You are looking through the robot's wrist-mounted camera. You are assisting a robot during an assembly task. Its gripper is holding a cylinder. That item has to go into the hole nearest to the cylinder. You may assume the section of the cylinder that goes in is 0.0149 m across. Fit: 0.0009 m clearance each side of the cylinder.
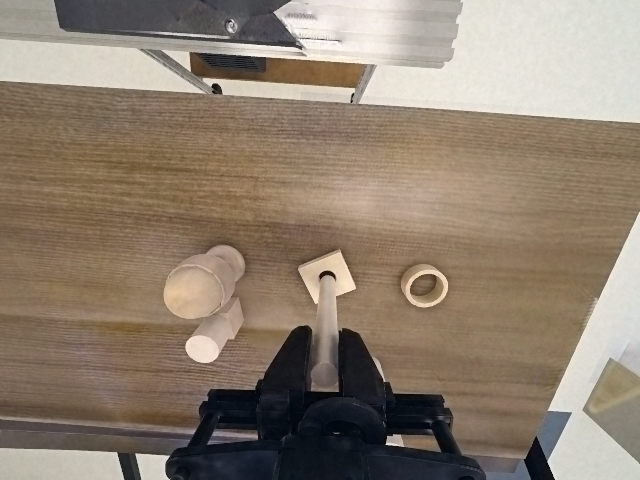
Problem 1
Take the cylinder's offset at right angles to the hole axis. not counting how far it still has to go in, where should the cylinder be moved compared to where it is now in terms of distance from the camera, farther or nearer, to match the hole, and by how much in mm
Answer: nearer, 3.5 mm

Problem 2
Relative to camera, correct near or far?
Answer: Near

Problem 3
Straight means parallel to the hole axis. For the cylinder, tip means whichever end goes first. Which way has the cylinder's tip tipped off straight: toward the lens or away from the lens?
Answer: Away from the lens, by 5°.

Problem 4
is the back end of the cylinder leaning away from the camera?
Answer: no

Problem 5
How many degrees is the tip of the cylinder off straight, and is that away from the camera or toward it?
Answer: 5°, away from the camera
